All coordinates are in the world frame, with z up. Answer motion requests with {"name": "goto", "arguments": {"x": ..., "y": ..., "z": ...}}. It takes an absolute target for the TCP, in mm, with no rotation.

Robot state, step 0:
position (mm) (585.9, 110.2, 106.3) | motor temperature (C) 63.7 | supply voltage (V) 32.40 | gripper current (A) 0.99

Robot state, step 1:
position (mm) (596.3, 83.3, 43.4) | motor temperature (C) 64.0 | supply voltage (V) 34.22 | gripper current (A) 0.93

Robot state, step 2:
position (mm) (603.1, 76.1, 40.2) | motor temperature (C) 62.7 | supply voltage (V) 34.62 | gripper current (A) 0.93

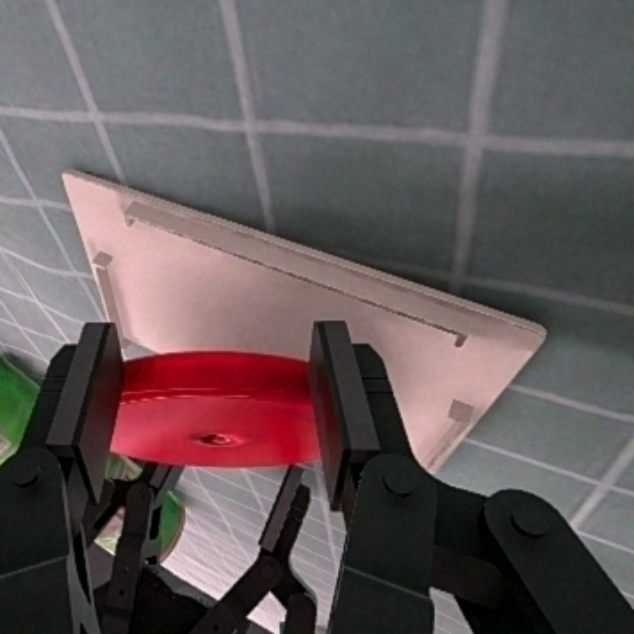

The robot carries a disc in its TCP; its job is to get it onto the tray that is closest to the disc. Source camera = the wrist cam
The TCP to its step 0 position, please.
{"name": "goto", "arguments": {"x": 585.9, "y": 110.2, "z": 106.3}}

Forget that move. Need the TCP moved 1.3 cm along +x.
{"name": "goto", "arguments": {"x": 616.1, "y": 76.1, "z": 40.2}}
